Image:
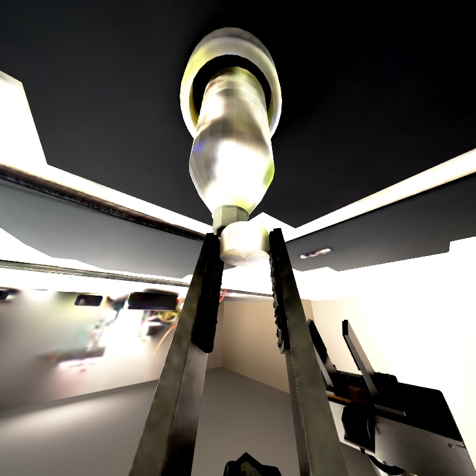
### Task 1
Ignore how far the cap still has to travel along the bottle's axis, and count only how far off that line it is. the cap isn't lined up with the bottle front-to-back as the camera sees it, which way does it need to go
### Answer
back, away from the camera

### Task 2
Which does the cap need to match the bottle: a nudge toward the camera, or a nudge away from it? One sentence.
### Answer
It needs a nudge away from the camera.

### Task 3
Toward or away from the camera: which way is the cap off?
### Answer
Toward the camera

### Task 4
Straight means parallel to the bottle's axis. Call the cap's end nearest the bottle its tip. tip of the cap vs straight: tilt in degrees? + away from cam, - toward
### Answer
+2.6°

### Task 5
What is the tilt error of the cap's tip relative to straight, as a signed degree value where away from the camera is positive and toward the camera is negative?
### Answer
+2.6°

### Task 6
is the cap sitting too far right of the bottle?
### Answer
yes

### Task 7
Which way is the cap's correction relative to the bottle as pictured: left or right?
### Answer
Left
